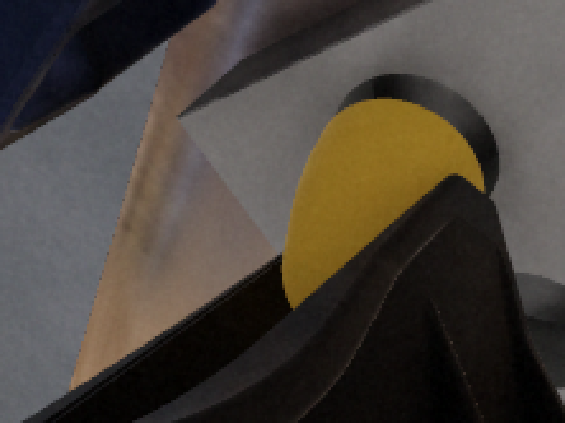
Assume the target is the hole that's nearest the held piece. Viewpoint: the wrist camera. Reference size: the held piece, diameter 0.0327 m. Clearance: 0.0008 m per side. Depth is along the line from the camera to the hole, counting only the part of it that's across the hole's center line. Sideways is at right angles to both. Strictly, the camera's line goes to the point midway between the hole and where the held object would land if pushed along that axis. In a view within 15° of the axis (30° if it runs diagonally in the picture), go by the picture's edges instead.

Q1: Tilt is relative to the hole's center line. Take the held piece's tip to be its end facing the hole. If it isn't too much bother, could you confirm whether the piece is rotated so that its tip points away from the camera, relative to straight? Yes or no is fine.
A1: Yes
